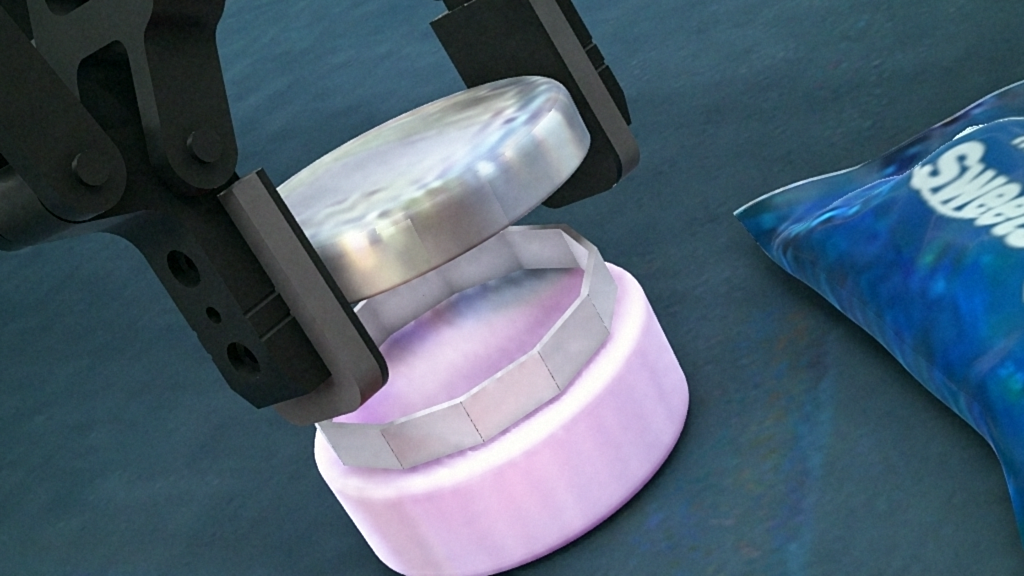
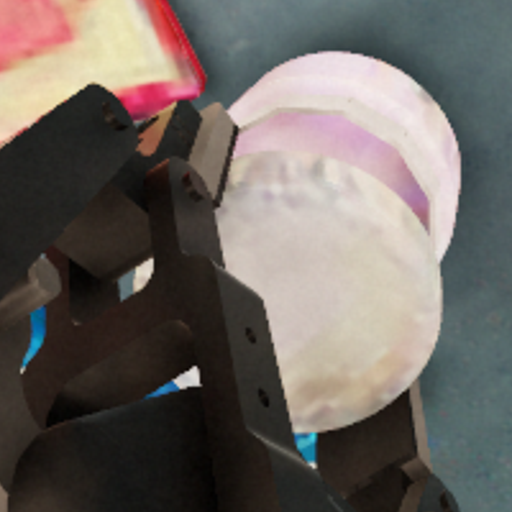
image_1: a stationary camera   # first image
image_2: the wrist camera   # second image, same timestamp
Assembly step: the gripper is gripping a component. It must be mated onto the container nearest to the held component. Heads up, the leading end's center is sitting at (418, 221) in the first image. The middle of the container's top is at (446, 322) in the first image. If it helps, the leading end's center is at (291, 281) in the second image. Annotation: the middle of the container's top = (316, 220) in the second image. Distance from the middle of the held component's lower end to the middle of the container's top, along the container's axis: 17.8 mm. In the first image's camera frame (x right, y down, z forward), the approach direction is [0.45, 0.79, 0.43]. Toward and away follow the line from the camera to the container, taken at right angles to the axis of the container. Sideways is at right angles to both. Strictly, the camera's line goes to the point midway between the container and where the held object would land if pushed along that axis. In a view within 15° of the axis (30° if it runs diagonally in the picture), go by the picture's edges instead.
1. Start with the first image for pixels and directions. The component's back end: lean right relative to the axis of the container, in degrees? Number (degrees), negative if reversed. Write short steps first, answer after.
Leading end at (418, 221)
10 mm back along its center line: (390, 166)
If it were straight, that would be at (389, 170)
The difference has a component of 2.6 px right
At about 6.39 px/mm, that's 2.6 / 6.39 = 0.4 mm
Its back end leans asin(0.4 / 10) = 2° that way, so its leading end points left
Final answer: +2

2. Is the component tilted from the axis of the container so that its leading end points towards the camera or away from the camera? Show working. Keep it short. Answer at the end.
If it were straight, the component would be seen about 67° from end-on
It's seen about 76° from end-on
Its back end leans 76 - 67 = 9° away from the camera, so its leading end points towards the camera
Final answer: towards
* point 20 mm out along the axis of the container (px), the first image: (389, 223)
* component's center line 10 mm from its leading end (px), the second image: (284, 313)
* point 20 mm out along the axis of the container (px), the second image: (291, 269)
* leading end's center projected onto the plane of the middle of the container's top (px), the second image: (313, 237)
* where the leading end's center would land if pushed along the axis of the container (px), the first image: (470, 310)

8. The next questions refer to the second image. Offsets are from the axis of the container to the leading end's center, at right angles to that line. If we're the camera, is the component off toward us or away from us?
away from us

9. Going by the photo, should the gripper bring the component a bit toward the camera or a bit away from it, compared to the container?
A bit toward the camera, 4.1 mm.
